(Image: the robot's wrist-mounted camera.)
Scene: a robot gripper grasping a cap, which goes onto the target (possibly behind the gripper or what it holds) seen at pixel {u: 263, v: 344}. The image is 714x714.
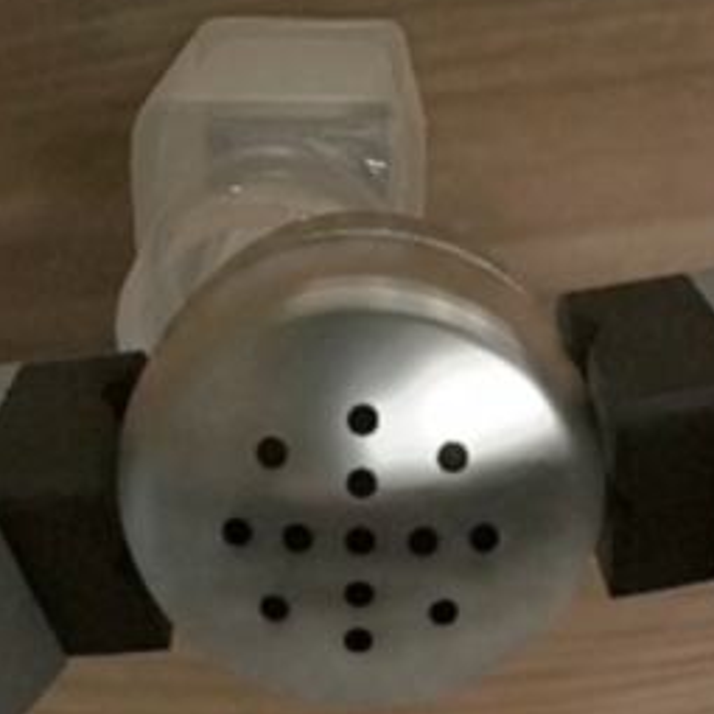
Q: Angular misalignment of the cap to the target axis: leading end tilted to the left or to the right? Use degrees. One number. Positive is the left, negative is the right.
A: -3
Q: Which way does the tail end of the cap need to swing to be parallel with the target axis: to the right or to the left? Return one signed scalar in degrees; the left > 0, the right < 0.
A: -3
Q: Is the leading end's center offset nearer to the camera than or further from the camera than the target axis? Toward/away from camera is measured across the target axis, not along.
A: Nearer
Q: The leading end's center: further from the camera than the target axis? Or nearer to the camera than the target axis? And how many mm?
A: 4.1 mm nearer
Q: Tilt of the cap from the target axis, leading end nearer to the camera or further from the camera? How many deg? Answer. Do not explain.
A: 15° further
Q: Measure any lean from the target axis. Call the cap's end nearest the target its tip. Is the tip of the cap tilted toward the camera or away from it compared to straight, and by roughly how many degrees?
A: Away from the camera, 15°
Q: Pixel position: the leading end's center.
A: (363, 415)
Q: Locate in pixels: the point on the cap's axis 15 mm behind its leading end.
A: (361, 489)
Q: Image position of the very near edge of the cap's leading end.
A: (380, 211)
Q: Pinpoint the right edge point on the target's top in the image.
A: (415, 353)
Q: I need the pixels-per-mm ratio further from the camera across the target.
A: 8.8
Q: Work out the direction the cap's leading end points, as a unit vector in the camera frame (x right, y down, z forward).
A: [-0.02, -0.16, 0.99]
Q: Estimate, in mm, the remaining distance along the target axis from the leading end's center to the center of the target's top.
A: 18.1 mm
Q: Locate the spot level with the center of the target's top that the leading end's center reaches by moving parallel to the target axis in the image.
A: (357, 313)
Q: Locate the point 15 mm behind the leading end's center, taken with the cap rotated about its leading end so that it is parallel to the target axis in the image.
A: (370, 539)
